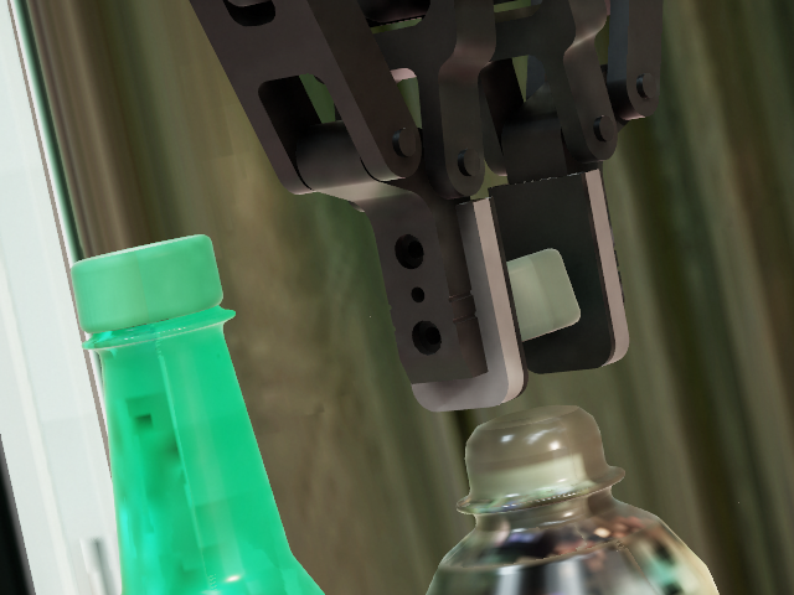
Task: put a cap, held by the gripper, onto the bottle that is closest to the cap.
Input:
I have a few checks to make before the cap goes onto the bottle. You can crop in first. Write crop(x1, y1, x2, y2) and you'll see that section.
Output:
crop(430, 220, 670, 460)
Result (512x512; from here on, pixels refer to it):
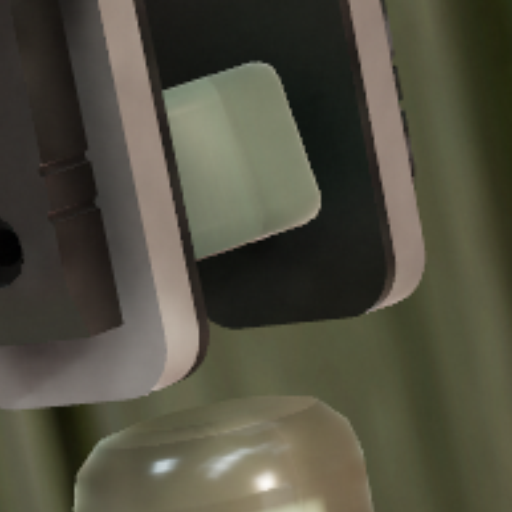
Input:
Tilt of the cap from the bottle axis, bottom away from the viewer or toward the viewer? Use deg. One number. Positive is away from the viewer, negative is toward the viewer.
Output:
-5
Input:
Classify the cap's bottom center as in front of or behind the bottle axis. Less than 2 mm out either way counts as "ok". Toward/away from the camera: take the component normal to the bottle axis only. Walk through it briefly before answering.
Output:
Bottom at (168, 270), bottle at (204, 413)
Gap along the axis ≈ 12.8 mm
Pushed straight on, it lands at (198, 409)
Its miss has a component of 5.4 px away from the viewer
Scale that way ≈ 1.3 px/mm
Offset = 5.4 / 1.3 = 4.2 mm
Answer: Behind
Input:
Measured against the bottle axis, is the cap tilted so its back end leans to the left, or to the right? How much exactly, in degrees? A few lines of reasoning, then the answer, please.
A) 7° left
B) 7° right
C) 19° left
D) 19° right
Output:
Bottom at (168, 270)
10 mm back along its center line: (131, 164)
If it were straight, that would be at (145, 161)
The difference has a component of 14.3 px to the left
At about 11.27 px/mm, that's 14.3 / 11.27 = 1.3 mm
Its back end leans asin(1.3 / 10) = 7° that way, so its bottom points to the right
Answer: A
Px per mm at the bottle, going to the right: 11.3
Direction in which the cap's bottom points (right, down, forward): [0.33, 0.94, -0.02]
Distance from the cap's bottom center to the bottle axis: 4.2 mm
